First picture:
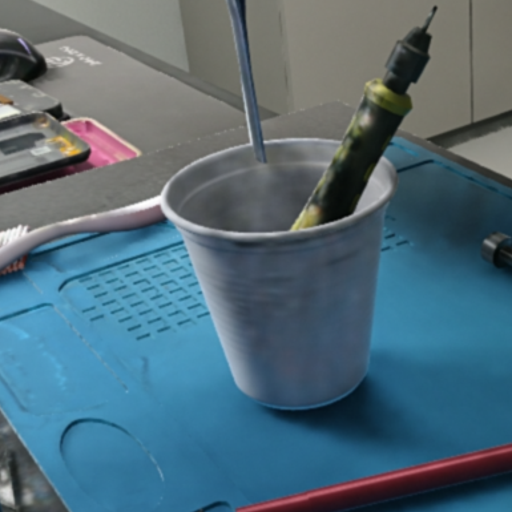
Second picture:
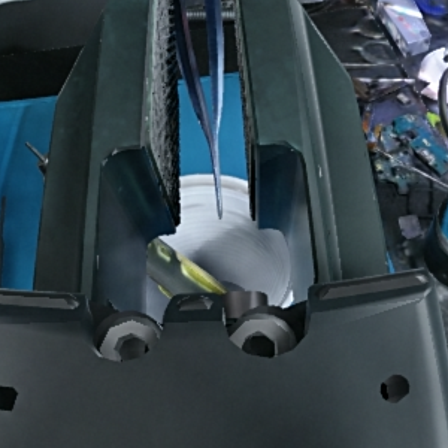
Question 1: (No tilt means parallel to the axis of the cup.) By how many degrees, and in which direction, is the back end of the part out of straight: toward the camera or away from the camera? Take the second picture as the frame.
4°, toward the camera
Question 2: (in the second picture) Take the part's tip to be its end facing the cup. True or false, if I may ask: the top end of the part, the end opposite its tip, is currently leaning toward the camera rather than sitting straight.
True
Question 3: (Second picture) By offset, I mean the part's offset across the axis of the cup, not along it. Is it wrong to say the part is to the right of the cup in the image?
No
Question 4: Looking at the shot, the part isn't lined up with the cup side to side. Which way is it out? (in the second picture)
Right
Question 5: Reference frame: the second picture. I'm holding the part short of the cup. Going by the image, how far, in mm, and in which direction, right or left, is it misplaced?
10 mm, right
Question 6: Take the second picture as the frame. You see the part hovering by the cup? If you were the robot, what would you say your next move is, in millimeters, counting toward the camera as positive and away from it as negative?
+8 mm
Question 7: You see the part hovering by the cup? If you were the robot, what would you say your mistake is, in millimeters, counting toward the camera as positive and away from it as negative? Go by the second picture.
-8 mm
